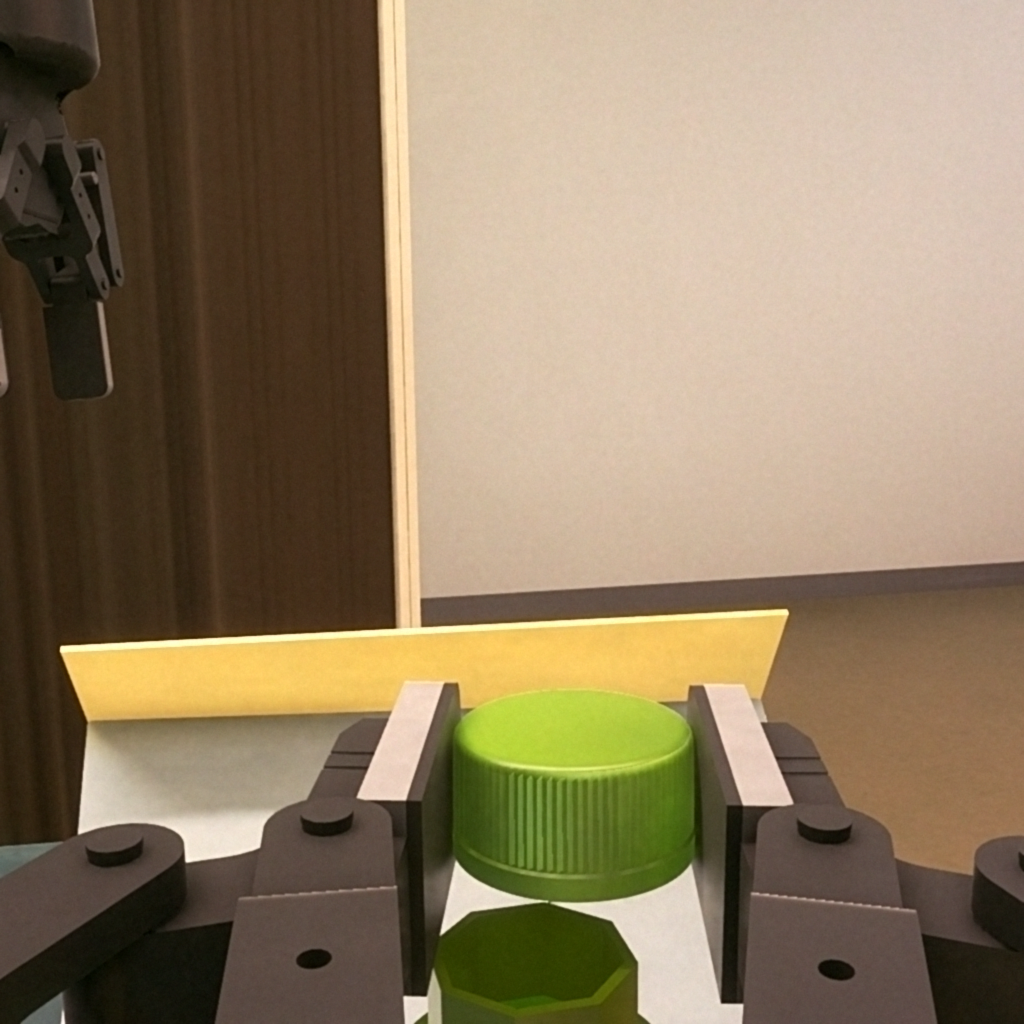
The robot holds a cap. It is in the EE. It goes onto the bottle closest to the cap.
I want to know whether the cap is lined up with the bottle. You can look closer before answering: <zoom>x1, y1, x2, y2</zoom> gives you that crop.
<zoom>400, 514, 910, 1024</zoom>
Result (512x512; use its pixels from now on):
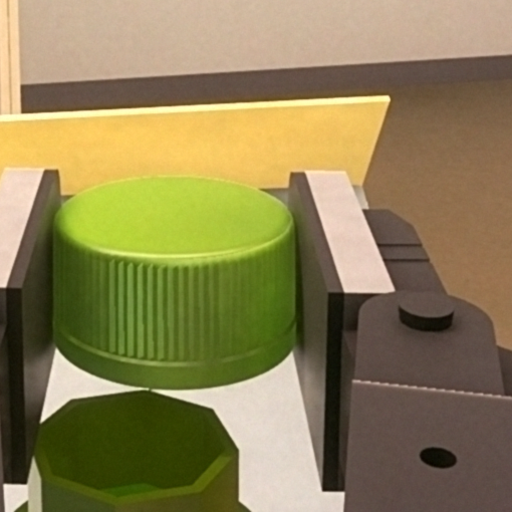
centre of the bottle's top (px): (131, 442)
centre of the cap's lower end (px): (173, 332)
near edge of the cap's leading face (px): (176, 391)
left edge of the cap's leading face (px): (53, 332)
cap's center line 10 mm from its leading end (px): (173, 256)
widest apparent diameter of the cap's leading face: 243 px
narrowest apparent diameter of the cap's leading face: 108 px
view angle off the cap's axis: 65°
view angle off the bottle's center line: 60°
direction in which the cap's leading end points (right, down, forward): [0.01, 0.98, 0.18]
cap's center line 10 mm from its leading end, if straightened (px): (173, 256)
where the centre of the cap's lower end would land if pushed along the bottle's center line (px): (174, 390)
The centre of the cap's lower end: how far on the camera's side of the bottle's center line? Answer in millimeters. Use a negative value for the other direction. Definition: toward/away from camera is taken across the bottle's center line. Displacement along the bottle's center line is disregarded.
-12.2
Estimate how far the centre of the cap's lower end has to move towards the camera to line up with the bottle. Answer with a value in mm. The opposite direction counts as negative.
12.2
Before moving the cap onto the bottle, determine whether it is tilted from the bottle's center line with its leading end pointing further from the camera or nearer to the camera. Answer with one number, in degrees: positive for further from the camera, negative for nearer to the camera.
0
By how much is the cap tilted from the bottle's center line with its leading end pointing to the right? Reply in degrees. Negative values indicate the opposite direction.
0
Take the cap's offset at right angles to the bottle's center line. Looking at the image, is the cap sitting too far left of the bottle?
No
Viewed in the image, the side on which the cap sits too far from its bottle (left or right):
Right
